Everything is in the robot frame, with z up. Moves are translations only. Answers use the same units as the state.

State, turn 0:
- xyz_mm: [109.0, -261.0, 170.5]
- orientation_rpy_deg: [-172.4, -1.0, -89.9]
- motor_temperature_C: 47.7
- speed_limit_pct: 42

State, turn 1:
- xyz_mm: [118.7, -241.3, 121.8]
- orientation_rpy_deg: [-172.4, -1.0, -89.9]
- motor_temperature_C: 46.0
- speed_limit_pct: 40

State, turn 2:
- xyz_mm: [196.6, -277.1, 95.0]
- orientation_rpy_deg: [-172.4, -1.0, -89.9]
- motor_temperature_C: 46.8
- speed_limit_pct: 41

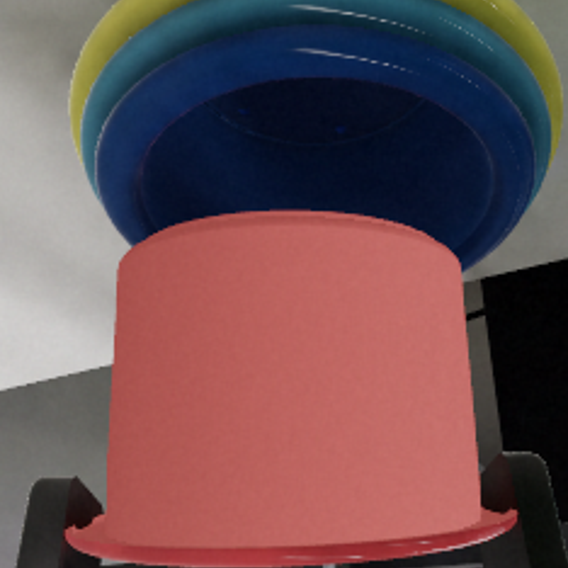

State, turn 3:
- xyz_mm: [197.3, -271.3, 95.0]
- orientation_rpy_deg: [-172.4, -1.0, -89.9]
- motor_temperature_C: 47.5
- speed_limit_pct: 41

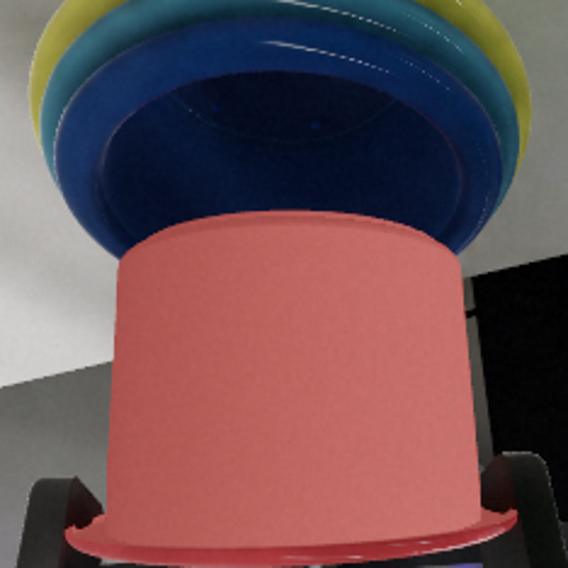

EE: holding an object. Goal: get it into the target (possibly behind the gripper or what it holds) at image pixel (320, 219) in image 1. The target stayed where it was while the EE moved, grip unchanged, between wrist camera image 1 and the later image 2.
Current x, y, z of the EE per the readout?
[197.3, -271.3, 95.0]

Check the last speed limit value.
41%

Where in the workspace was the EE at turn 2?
[196.6, -277.1, 95.0]
